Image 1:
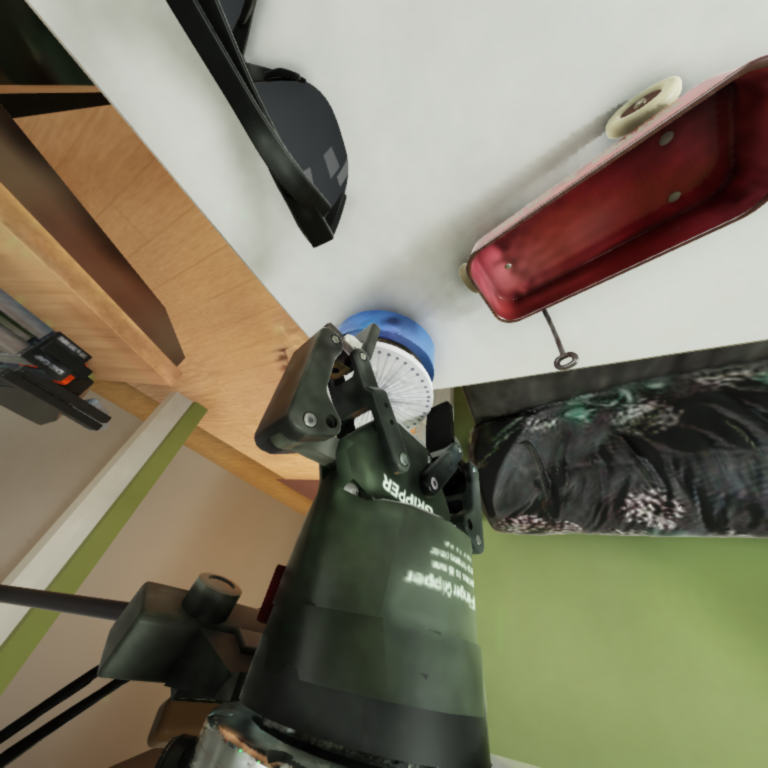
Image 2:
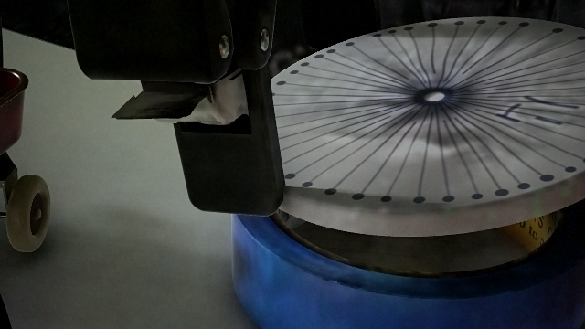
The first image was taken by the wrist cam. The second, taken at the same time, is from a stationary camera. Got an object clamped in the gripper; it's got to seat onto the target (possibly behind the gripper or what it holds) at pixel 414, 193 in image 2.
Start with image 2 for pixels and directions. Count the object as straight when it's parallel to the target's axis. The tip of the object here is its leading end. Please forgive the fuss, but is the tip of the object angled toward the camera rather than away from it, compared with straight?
No
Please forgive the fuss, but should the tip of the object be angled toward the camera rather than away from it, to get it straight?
Yes
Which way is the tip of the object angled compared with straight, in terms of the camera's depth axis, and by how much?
Away from the camera, 4°
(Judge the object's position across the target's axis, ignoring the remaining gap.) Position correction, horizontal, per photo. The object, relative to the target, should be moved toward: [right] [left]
Left
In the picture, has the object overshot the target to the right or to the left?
It has overshot to the right.
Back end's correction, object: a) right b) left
a
